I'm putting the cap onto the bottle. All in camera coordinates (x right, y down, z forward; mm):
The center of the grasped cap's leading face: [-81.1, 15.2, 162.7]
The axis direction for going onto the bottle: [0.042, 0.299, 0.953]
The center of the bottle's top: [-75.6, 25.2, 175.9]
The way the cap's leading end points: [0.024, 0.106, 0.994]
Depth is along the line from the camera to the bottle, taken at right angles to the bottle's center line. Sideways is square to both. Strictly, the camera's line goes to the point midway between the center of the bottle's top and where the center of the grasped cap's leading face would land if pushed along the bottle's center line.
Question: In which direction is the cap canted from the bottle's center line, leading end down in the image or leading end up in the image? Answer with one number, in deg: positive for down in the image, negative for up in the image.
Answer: -10.3
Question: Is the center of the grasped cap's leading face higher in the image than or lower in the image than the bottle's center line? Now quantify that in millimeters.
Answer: higher, 3 mm
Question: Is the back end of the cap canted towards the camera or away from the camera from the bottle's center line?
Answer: towards
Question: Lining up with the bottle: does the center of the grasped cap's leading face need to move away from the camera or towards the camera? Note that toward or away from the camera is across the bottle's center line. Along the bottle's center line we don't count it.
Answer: towards
